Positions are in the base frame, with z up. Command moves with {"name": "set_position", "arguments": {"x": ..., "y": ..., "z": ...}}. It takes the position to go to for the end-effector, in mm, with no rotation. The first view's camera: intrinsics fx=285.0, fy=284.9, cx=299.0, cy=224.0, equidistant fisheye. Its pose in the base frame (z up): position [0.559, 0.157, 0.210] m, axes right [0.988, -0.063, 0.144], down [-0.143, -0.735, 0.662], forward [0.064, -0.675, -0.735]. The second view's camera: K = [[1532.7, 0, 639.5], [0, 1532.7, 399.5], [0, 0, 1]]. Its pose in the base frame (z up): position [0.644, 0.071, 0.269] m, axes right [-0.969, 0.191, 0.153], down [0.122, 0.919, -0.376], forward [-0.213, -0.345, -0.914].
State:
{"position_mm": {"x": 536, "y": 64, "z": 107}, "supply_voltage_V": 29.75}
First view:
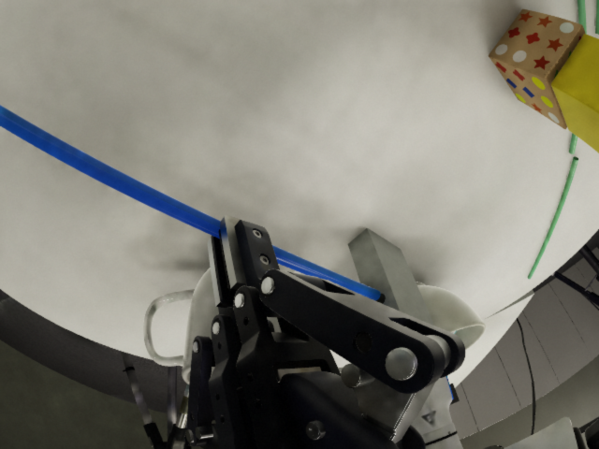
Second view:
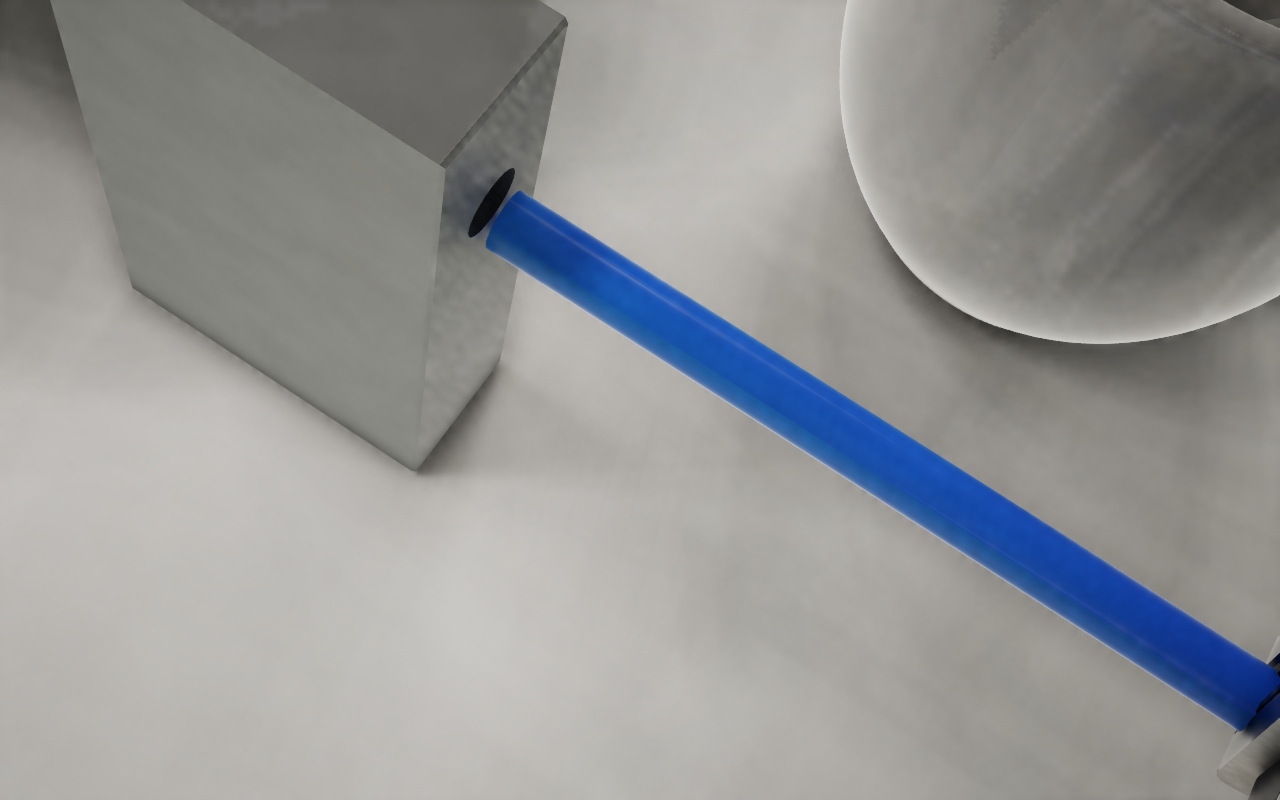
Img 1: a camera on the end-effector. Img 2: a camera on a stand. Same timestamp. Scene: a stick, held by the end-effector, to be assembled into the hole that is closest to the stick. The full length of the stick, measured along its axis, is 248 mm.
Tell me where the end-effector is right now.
{"x": 536, "y": 64, "z": 107}
